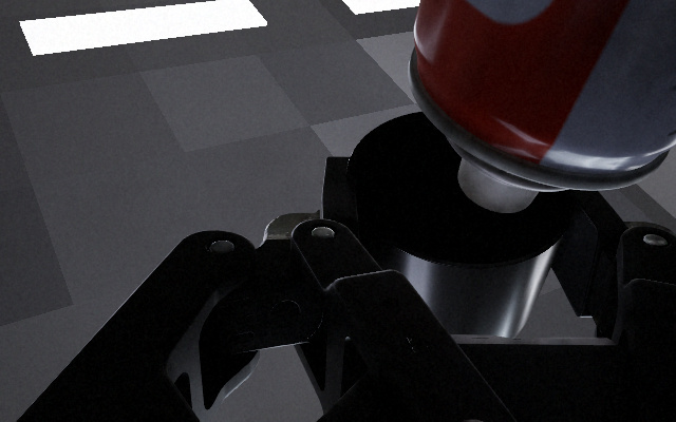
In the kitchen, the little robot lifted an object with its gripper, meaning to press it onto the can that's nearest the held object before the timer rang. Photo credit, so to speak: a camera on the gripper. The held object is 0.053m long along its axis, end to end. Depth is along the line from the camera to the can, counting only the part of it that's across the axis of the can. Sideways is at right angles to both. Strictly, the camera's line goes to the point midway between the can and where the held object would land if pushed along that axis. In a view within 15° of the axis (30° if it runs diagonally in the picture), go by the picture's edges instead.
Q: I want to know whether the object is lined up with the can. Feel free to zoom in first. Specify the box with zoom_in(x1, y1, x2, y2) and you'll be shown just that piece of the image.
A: zoom_in(250, 52, 620, 422)
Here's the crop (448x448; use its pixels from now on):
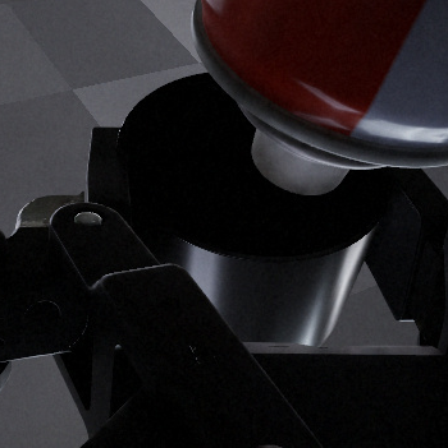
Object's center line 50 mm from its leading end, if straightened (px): (189, 307)
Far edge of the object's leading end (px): (288, 77)
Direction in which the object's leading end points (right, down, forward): [0.03, -0.69, -0.72]
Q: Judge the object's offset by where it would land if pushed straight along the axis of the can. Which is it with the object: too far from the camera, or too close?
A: Too far from the camera, 7.3 mm.
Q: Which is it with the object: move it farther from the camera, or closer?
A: Move it closer to the camera, 7.3 mm.
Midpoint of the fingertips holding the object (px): (234, 165)
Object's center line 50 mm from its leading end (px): (219, 306)
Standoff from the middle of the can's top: 7.3 mm
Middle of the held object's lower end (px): (253, 153)
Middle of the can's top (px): (295, 164)
